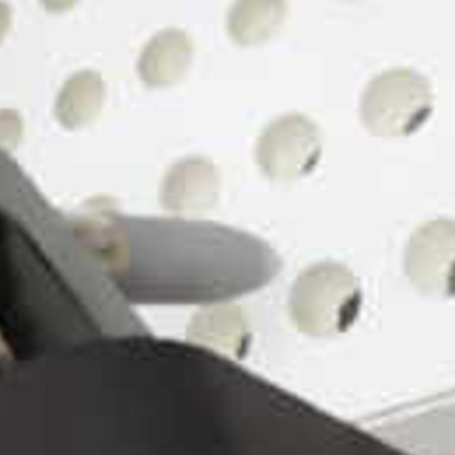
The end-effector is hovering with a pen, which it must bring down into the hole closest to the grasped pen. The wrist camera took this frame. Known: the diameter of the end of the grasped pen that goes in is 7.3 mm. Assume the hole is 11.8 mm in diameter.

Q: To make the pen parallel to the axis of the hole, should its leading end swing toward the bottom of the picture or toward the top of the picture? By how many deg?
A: down, 11 degrees

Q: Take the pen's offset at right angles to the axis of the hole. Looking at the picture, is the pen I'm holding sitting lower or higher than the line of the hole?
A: higher

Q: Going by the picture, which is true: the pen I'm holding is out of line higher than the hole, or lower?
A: higher

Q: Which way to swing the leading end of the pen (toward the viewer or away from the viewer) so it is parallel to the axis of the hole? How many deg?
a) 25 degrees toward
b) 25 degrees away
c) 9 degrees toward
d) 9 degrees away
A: c

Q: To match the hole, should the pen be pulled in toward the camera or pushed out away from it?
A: Pulled in

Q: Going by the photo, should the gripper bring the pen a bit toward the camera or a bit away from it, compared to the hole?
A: A bit toward the camera, 2.7 mm.
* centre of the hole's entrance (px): (324, 299)
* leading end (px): (276, 263)
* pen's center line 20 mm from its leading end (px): (212, 262)
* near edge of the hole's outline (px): (357, 316)
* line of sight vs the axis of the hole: 29 degrees
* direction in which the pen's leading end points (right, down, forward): [0.55, 0.18, 0.82]
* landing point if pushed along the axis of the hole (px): (314, 284)
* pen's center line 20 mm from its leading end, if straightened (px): (205, 225)
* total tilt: 14 degrees
